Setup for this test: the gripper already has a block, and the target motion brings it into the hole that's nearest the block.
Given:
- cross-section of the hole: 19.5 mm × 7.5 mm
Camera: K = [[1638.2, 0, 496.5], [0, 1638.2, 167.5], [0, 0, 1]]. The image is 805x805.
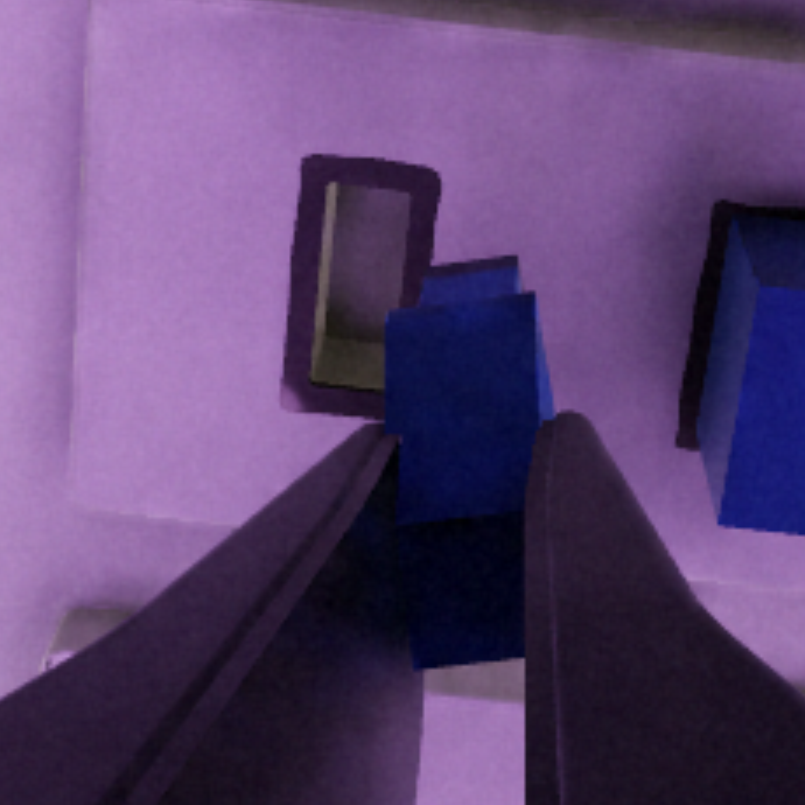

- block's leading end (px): (492,377)
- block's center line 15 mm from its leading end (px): (484,489)
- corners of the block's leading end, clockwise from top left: (424,266), (518,254), (556,484), (467,494)
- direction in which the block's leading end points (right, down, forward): [0.03, -0.34, 0.94]
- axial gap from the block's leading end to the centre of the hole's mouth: 26.5 mm
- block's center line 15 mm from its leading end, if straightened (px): (485,480)
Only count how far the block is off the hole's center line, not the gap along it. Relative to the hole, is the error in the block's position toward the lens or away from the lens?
Toward the lens
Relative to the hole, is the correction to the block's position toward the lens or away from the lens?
Away from the lens
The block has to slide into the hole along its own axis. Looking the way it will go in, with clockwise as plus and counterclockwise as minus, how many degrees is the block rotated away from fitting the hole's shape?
-16°
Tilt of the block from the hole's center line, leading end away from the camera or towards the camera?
towards
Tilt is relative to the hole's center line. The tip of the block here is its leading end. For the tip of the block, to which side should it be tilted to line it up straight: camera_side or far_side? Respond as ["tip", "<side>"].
["tip", "far_side"]
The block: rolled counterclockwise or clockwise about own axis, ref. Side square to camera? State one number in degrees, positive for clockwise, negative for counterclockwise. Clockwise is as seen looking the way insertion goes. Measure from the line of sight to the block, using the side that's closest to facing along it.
-13
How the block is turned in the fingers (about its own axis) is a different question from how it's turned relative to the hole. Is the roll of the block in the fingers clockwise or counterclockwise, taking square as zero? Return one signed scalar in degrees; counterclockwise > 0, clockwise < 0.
+4
